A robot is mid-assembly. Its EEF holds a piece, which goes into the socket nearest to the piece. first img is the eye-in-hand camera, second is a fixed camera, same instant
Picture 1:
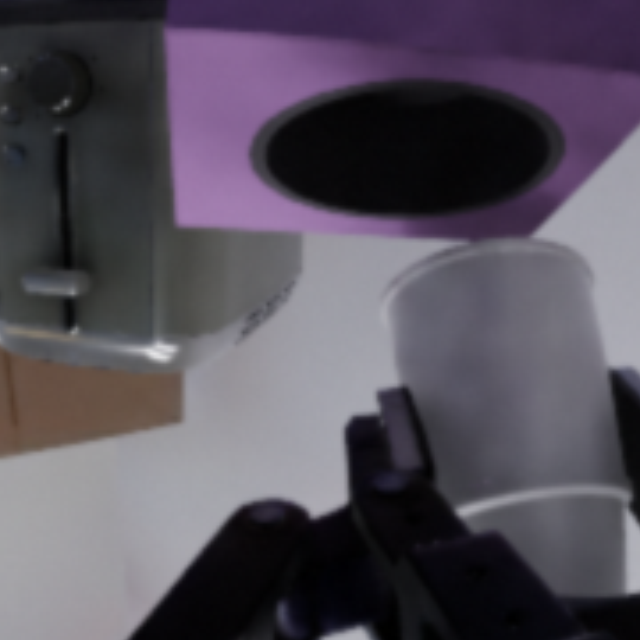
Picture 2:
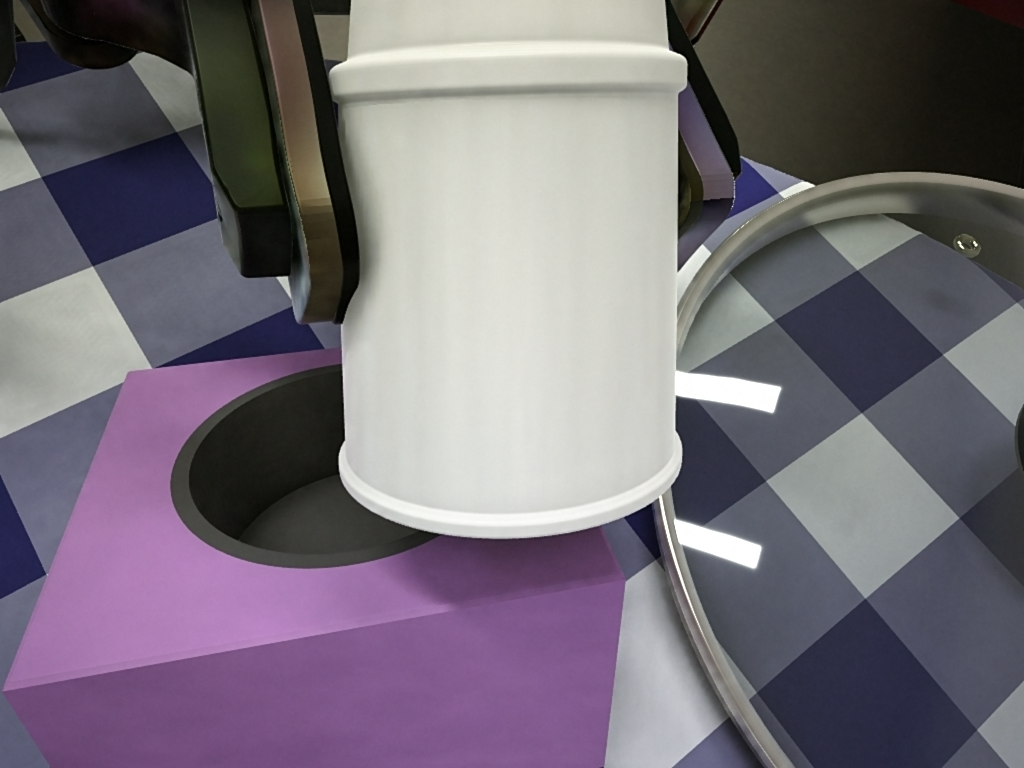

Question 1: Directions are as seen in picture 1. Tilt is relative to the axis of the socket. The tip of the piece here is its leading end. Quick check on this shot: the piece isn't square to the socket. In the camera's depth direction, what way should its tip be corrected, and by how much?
Toward the camera, 12°
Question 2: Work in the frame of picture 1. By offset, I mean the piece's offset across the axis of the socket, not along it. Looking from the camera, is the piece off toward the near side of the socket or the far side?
Far side
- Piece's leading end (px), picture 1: [487, 295]
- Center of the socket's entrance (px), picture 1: [408, 160]
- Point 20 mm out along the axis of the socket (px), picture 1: [412, 264]
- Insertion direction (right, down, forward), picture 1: [0.01, -0.94, 0.34]
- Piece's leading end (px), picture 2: [511, 452]
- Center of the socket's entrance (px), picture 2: [346, 446]
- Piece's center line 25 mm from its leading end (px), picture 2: [506, 272]
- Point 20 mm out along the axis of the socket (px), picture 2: [330, 347]
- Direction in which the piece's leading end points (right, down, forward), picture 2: [0.02, 0.94, 0.34]
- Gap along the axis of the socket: 16 mm
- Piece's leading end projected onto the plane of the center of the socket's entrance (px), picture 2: [511, 537]
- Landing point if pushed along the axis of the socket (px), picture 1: [482, 224]
